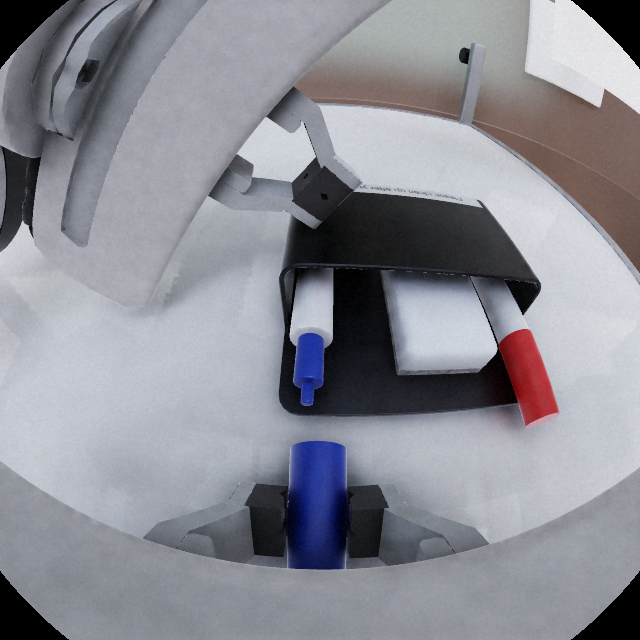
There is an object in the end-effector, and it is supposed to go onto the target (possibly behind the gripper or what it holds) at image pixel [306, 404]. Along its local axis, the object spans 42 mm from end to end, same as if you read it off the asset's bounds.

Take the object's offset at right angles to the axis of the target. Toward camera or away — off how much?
1.9 mm away from the camera.
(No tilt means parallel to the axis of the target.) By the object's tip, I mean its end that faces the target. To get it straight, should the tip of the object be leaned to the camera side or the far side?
Lean it 7° to the camera side.
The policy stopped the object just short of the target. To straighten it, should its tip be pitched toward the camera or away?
Its tip should be pitched toward the camera.
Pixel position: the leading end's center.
[318, 450]
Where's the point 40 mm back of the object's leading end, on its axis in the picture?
[316, 568]
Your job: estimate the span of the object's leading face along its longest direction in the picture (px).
56 px
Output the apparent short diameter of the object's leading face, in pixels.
18 px
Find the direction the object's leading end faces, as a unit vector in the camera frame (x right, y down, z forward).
[0.01, -0.70, 0.71]
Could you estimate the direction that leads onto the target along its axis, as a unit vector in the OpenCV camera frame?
[0.02, -0.79, 0.62]
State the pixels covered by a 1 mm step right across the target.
2.8
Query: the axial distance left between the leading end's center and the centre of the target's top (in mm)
16.1 mm
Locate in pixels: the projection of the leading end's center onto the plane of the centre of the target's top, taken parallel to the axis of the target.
[319, 406]
